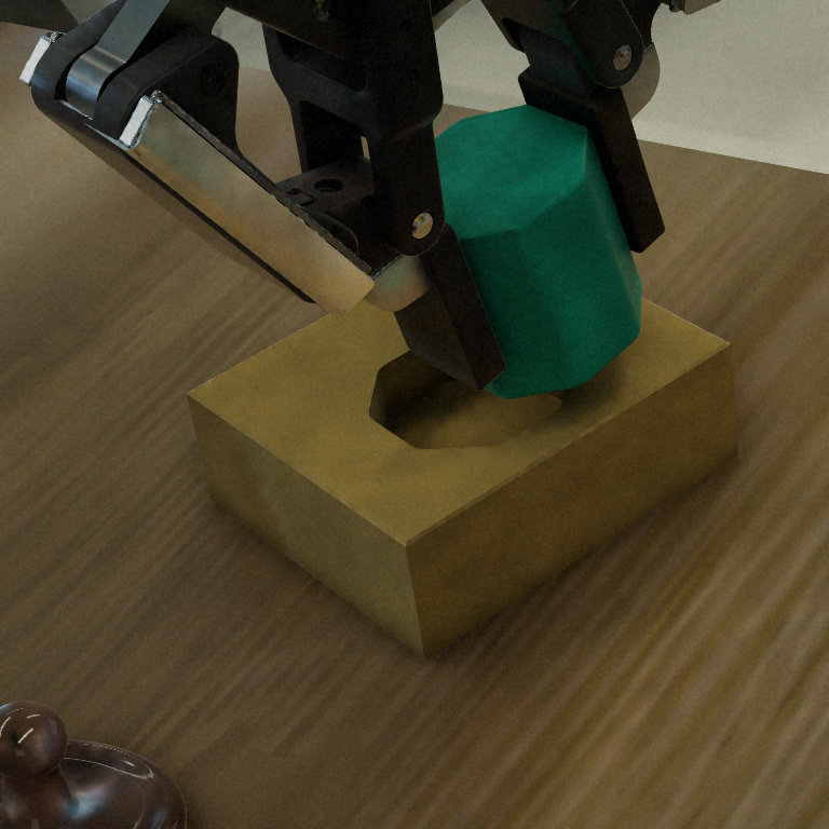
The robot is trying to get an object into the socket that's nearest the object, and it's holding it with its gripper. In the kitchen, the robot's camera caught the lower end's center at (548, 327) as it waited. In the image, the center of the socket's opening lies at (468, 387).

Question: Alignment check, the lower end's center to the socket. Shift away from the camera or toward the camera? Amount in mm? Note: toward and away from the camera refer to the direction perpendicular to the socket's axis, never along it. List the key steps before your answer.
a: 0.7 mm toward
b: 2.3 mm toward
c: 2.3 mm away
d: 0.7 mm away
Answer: Lower end at (548, 327), socket at (468, 387)
Gap along the axis ≈ 10.0 mm
Pushed straight in, it lands at (553, 369)
Its miss has a component of 6.7 px away from the camera
Scale that way ≈ 2.96 px/mm
Offset = 6.7 / 2.96 = 2.3 mm
Final answer: b
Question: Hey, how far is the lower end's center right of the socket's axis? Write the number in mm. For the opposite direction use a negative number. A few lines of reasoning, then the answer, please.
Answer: Lower end at (548, 327), socket at (468, 387)
Gap along the axis ≈ 10.0 mm
Pushed straight in, it lands at (553, 369)
Its miss has a component of 87.3 px right
Scale that way ≈ 5.09 px/mm
Offset = 87.3 / 5.09 = 17.2 mm
Final answer: 17.2
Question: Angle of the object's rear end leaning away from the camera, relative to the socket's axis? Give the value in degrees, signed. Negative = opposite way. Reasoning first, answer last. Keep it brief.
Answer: If it were straight, the object would be seen about 56° from end-on
It's seen about 50° from end-on
Its rear end leans 56 - 50 = 6° toward the camera, so its lower end points away from the camera
Final answer: -6
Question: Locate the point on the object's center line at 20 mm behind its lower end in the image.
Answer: (520, 251)
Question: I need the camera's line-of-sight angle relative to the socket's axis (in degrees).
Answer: 54°
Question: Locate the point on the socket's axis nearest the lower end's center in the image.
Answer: (462, 345)
